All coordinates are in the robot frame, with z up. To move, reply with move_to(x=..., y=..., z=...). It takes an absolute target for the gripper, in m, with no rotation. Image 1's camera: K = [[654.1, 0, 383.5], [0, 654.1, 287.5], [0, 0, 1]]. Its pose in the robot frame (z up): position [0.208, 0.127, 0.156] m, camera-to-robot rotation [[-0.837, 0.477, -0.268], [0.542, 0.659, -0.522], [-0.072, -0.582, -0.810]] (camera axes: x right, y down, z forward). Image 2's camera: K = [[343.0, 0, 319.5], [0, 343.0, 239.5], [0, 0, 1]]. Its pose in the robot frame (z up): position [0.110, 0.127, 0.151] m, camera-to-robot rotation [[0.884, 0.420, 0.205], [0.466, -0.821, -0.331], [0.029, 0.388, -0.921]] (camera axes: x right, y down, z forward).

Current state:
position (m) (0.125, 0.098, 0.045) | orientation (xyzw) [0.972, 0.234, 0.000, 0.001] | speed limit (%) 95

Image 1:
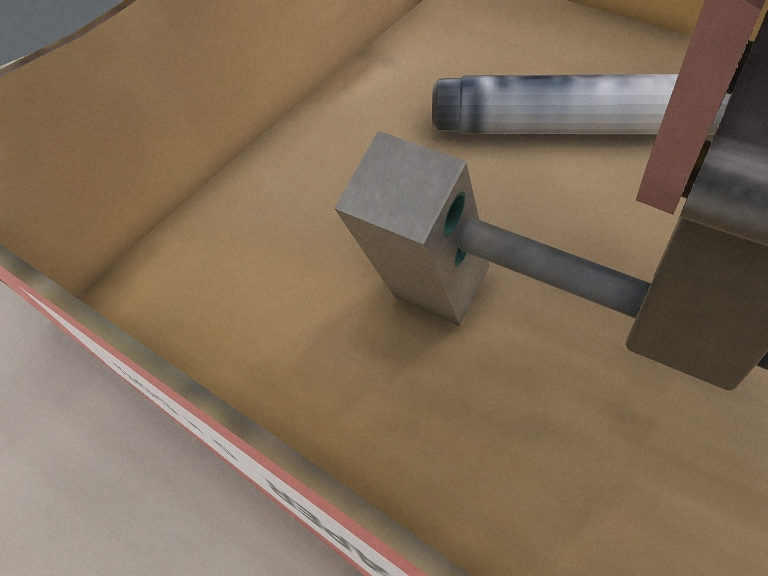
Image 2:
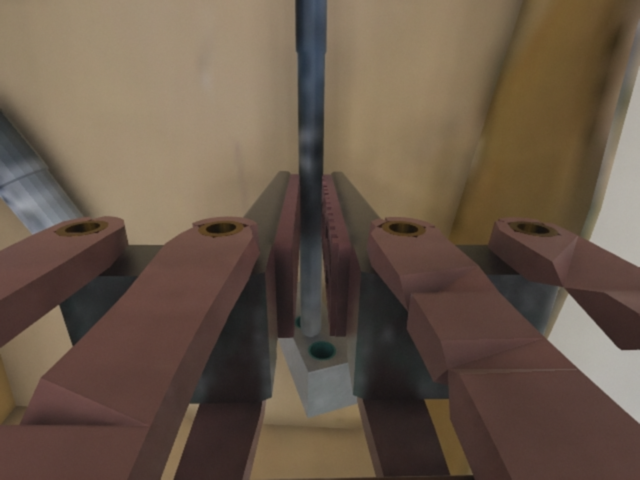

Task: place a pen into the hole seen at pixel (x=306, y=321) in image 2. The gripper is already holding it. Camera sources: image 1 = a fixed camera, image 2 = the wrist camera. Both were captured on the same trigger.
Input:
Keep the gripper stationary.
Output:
move_to(x=0.125, y=0.098, z=0.045)
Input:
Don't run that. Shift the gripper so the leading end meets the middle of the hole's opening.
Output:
move_to(x=0.124, y=0.097, z=0.038)
